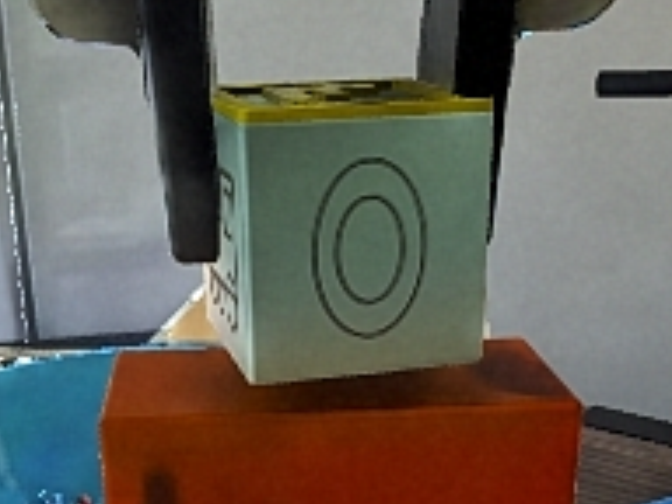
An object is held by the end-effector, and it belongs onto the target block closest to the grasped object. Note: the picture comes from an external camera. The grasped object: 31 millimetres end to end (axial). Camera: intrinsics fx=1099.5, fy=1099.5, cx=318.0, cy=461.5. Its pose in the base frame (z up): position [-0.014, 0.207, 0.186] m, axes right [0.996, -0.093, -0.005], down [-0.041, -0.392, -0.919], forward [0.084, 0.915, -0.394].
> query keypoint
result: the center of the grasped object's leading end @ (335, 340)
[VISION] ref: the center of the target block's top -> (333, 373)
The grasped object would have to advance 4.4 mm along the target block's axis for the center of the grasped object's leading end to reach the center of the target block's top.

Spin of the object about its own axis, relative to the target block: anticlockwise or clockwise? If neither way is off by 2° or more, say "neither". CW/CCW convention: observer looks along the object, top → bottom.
Anticlockwise

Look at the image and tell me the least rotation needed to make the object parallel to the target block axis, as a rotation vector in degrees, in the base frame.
[0, 1, 0]

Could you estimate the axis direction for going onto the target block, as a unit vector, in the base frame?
[0.00, 0.00, -1.00]

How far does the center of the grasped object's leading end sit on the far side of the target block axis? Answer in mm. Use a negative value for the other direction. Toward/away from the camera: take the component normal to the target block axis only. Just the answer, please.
+0.2

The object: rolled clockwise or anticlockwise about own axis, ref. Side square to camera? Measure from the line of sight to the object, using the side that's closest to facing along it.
Anticlockwise

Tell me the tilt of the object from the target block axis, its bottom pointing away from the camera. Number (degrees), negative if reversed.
+0.5

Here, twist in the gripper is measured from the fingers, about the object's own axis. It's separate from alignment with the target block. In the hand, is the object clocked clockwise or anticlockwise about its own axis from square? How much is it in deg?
Anticlockwise, 10.8°
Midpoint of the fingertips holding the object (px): (322, 229)
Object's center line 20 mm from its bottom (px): (333, 185)
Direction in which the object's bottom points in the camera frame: [0.02, 0.92, 0.40]
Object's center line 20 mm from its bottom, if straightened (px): (335, 184)
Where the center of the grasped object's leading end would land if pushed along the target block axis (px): (335, 373)
